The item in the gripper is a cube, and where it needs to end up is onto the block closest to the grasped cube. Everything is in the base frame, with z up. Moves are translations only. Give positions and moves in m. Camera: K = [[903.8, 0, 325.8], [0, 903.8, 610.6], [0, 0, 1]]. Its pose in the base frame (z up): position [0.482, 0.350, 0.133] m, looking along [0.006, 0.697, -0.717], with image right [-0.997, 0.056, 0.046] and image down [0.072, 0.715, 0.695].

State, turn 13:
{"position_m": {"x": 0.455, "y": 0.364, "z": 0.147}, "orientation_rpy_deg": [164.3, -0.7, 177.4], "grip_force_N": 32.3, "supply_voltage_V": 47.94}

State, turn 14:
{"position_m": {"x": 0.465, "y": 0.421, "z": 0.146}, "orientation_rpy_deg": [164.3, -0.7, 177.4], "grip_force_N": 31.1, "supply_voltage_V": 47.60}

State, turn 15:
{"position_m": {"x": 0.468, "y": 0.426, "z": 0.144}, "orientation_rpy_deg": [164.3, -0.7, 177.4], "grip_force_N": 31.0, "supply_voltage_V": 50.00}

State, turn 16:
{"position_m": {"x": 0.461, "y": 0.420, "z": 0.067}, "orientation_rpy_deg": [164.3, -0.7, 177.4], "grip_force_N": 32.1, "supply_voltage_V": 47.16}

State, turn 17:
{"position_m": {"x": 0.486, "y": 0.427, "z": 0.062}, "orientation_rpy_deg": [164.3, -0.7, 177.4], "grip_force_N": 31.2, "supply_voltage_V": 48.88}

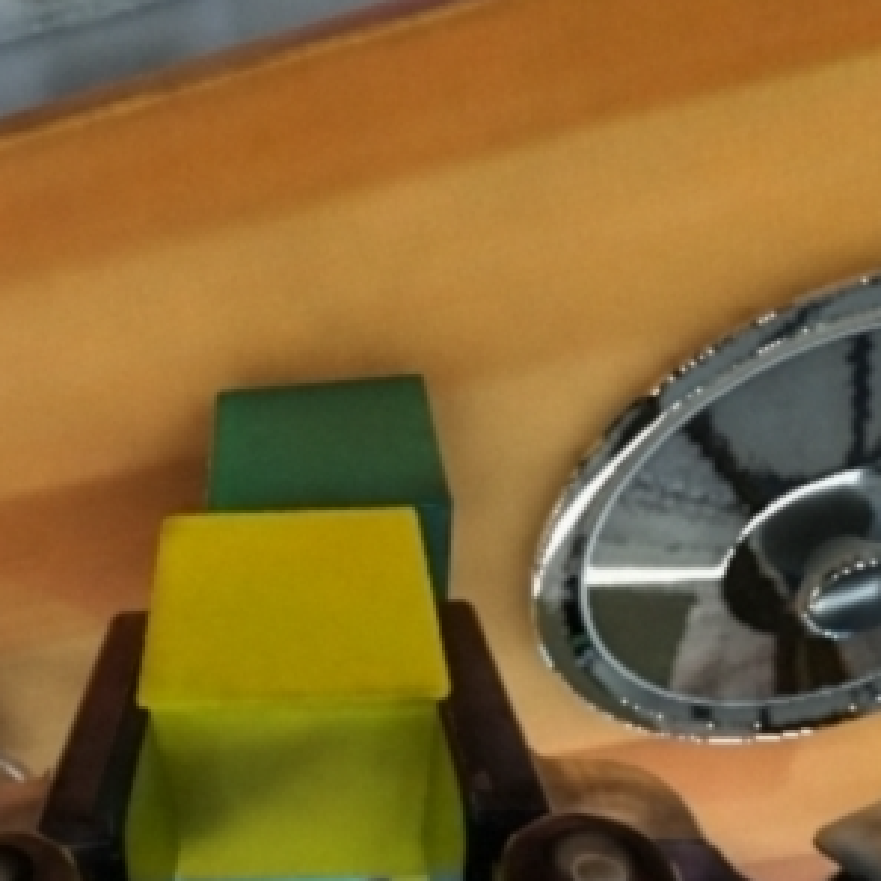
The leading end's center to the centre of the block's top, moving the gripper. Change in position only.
{"x": -0.005, "y": 0.001, "z": -0.001}
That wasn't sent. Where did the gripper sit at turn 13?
{"x": 0.455, "y": 0.364, "z": 0.147}
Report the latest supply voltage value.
48.88 V
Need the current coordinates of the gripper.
{"x": 0.486, "y": 0.427, "z": 0.062}
